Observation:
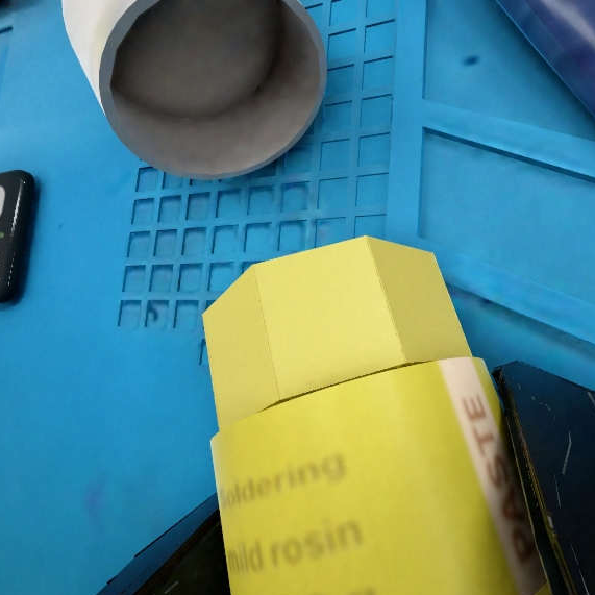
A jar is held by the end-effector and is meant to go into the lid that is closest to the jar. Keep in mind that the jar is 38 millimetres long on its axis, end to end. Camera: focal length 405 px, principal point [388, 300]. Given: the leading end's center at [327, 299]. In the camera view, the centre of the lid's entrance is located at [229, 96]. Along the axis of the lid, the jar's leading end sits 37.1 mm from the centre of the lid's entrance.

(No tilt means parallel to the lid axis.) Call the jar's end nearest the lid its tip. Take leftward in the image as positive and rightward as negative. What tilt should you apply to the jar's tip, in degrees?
15°
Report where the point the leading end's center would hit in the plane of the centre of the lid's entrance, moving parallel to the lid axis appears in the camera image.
[215, 113]
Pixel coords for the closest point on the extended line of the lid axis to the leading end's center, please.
[346, 283]
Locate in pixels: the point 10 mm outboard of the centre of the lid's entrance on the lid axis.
[256, 140]
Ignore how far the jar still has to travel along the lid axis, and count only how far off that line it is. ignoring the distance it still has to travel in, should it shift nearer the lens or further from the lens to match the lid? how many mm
nearer the lens, 1.5 mm
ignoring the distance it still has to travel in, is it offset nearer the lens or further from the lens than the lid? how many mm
further from the lens, 1.5 mm
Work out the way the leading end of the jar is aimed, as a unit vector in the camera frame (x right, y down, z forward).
[-0.29, -0.90, 0.34]
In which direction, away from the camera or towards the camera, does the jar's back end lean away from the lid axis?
towards
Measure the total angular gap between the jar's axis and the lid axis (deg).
15°
